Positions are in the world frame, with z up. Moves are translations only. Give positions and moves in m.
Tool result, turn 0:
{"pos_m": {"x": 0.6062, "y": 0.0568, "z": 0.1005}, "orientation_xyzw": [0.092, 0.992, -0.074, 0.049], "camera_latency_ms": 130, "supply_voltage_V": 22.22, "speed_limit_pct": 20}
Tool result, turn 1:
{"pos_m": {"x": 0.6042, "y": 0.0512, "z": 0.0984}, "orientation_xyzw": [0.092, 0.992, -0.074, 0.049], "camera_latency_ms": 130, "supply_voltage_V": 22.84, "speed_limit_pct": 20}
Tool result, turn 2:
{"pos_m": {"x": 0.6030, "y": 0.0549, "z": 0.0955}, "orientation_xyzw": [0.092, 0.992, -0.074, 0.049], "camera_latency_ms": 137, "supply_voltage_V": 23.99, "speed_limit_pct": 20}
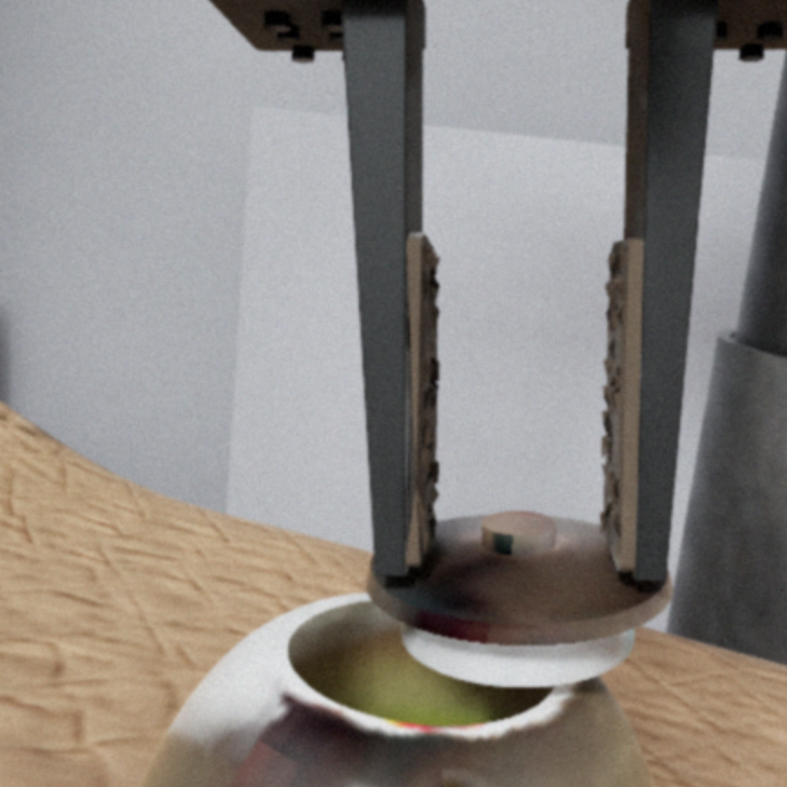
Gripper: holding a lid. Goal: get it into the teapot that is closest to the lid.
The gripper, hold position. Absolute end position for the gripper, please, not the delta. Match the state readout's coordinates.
{"x": 0.6030, "y": 0.0549, "z": 0.0955}

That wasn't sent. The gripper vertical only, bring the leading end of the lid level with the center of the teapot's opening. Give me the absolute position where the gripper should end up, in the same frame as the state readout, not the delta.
{"x": 0.6030, "y": 0.0549, "z": 0.0930}
